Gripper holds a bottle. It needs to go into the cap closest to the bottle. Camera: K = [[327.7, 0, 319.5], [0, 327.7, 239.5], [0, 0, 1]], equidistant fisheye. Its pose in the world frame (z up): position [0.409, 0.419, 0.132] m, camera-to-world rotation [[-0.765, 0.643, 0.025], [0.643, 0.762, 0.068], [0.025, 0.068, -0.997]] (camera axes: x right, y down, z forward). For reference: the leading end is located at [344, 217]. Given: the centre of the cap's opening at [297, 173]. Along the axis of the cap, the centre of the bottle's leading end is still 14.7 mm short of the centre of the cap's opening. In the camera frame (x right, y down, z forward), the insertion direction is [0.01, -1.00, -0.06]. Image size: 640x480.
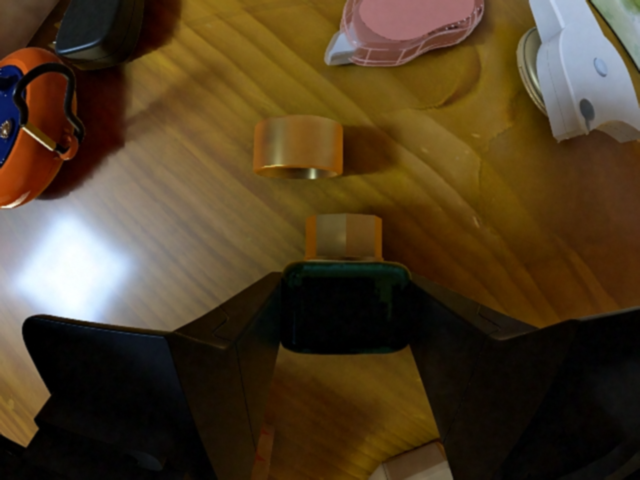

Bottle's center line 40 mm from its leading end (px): [341, 336]

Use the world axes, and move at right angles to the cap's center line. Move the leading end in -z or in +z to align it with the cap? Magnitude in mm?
Can't tell exactly from this view: somewhere between 10 mm -z and 0 mm. I'd look again from closer, or from another side.
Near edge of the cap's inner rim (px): [294, 167]

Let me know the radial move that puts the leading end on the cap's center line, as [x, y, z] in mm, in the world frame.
[12.0, -10.3, -1.5]
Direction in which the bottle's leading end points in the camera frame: [0.02, -1.00, 0.08]

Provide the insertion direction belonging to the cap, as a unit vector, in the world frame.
[-0.65, -0.76, -0.01]
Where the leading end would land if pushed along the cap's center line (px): [344, 174]
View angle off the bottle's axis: 81 deg

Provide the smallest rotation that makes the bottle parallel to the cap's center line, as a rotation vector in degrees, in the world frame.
[-6, 5, 1]
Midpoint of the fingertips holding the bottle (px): [335, 287]

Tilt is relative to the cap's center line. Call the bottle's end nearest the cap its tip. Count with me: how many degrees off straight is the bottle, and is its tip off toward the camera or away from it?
8 degrees, away from the camera.
